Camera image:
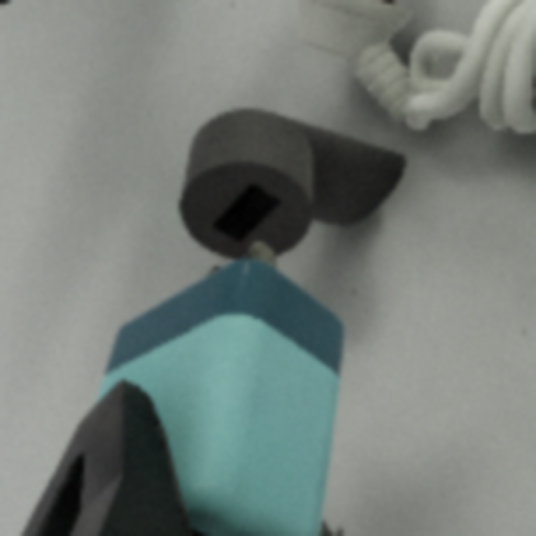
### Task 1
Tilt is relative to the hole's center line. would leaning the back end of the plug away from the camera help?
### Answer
no
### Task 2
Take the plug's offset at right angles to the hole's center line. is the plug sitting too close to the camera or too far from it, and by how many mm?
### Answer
too close to the camera, 9.8 mm
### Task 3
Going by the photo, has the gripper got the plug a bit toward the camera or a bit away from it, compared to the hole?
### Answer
A bit toward the camera, 9.8 mm.
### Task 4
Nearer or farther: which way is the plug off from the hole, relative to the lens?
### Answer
Nearer
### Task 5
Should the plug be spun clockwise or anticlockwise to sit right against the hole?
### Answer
anticlockwise
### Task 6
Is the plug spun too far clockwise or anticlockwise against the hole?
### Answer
clockwise
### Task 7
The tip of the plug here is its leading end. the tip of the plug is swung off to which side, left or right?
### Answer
right
